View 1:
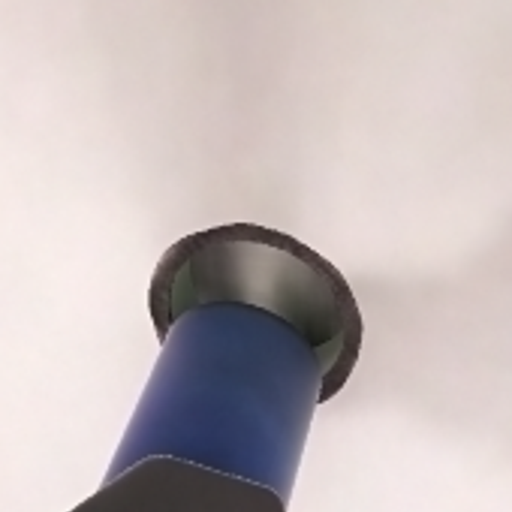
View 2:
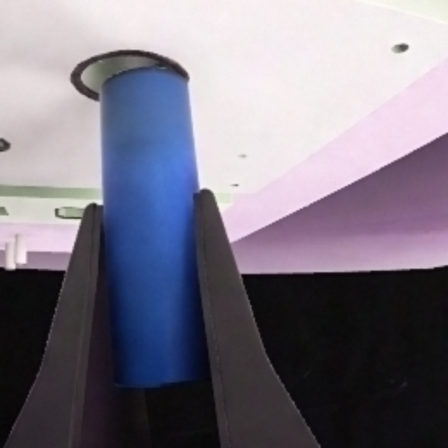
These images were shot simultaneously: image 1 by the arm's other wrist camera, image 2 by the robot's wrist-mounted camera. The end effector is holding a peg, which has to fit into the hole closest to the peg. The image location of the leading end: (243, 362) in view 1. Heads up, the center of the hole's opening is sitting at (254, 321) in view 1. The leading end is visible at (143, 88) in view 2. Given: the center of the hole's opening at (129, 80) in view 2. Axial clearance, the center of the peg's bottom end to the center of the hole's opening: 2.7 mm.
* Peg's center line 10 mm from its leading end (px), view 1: (217, 434)
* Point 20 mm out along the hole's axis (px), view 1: (198, 452)
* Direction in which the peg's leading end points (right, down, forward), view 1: [0.28, -0.43, 0.86]
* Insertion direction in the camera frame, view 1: [0.29, -0.35, 0.89]
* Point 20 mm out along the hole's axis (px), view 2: (128, 185)
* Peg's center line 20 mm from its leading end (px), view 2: (151, 195)
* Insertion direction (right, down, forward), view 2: [-0.03, -0.96, 0.28]
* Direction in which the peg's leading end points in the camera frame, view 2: [-0.09, -0.94, 0.34]
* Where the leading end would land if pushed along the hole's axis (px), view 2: (143, 75)
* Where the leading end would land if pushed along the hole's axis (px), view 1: (249, 347)

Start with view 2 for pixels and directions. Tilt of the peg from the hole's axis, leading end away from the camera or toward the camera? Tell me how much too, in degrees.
Away, 4 degrees

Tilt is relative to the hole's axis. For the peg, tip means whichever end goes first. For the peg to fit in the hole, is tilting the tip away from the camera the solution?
No

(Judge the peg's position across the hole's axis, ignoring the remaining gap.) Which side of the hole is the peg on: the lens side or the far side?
the lens side

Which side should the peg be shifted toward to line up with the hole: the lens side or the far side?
the far side

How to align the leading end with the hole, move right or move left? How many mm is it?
Left, 2.6 mm

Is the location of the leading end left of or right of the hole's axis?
Right
